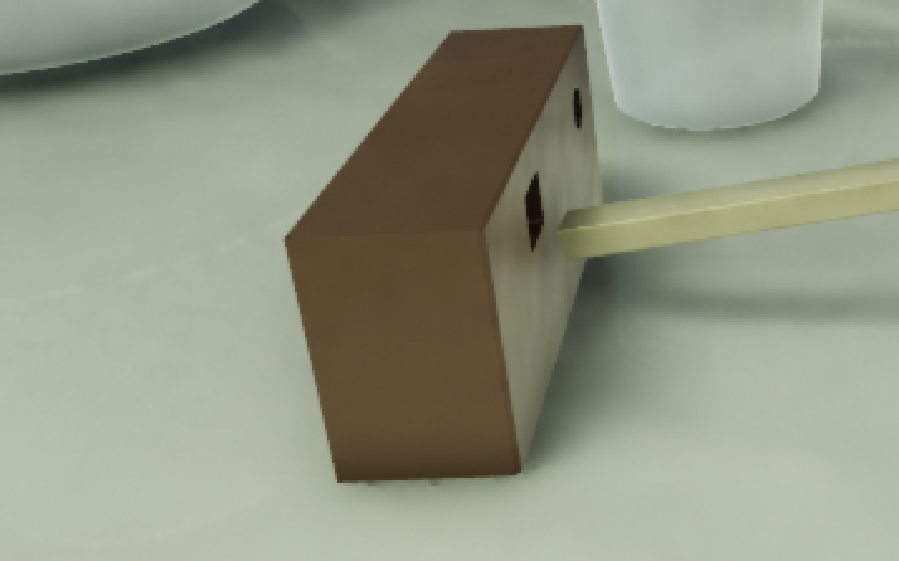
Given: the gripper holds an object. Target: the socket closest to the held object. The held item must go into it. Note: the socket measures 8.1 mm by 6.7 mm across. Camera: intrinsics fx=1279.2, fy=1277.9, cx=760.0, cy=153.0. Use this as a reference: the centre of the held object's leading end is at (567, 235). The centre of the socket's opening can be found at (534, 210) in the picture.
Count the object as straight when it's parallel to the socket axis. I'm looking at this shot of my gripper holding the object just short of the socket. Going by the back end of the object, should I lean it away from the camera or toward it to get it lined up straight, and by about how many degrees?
Away from the camera, 10°

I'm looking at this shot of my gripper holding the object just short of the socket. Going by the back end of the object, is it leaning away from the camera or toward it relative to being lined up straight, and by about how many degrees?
Toward the camera, 10°

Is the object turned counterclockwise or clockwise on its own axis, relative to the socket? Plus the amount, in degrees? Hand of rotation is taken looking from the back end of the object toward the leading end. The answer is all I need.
Counterclockwise, 2 deg

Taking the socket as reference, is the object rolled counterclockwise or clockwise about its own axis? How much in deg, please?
Counterclockwise, 2 deg

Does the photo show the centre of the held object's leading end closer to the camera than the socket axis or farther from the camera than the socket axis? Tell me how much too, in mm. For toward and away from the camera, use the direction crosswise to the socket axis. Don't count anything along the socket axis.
Farther, 9.4 mm

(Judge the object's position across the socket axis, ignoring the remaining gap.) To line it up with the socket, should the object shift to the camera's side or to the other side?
the camera's side

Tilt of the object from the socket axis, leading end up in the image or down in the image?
Down

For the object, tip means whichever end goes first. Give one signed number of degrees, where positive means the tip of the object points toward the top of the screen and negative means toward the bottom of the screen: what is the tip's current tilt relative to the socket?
-6
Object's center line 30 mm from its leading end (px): (813, 196)
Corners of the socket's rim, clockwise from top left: (537, 168), (544, 222), (531, 253), (524, 198)
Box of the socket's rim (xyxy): [524, 168, 544, 253]
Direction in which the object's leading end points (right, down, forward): [-0.97, 0.16, 0.20]
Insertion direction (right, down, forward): [-1.00, 0.05, 0.03]
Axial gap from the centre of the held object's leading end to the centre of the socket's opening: 1.8 mm
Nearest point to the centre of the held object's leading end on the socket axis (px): (550, 209)
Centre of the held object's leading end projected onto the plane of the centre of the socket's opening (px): (552, 236)
